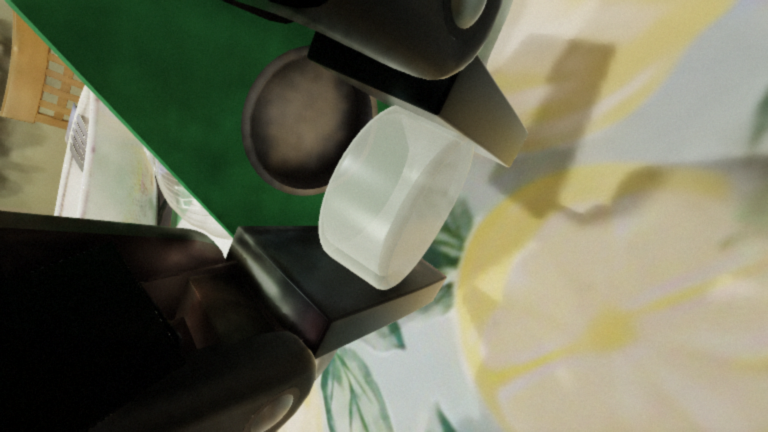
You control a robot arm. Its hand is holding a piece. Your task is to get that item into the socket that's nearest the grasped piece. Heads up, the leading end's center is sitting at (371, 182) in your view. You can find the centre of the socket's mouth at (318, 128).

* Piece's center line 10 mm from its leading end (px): (421, 211)
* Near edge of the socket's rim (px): (259, 89)
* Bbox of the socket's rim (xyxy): [249, 54, 372, 189]
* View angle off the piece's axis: 66.7°
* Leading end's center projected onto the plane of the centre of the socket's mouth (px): (299, 133)
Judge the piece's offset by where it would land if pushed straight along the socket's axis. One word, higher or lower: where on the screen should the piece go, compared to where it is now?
higher
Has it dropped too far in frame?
Yes
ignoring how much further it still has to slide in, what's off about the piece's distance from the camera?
it's too close
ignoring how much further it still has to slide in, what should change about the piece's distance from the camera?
make it farther
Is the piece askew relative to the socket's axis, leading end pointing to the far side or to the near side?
Near side
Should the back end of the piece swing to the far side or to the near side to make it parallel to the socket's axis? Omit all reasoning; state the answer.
Near side
